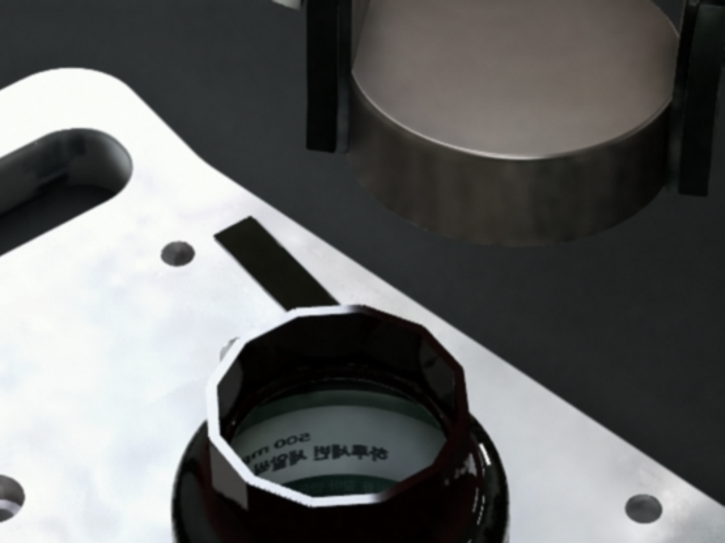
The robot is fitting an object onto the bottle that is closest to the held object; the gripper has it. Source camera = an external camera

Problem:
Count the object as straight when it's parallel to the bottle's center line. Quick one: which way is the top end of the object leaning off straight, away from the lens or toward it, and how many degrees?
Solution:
Away from the lens, 6°

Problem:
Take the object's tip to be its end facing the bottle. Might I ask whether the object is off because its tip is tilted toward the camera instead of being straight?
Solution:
Yes

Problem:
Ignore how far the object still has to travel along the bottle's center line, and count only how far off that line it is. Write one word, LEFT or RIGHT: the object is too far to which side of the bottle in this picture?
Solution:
RIGHT

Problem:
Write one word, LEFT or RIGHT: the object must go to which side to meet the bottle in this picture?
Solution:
LEFT

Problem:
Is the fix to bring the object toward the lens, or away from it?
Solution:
Toward the lens, 1.9 mm.

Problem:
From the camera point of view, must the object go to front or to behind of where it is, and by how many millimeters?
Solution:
To front, 1.9 mm

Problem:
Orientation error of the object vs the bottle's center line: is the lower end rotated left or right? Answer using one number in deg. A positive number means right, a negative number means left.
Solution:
-1
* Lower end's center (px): [509, 139]
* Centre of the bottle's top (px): [337, 402]
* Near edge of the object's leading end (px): [513, 247]
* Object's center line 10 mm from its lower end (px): [512, 91]
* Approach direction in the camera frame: [0.02, 0.67, 0.74]
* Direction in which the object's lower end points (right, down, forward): [0.00, 0.75, 0.67]
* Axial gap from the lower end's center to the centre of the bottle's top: 64.7 mm
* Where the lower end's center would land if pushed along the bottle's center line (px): [500, 395]
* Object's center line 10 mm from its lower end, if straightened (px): [511, 95]
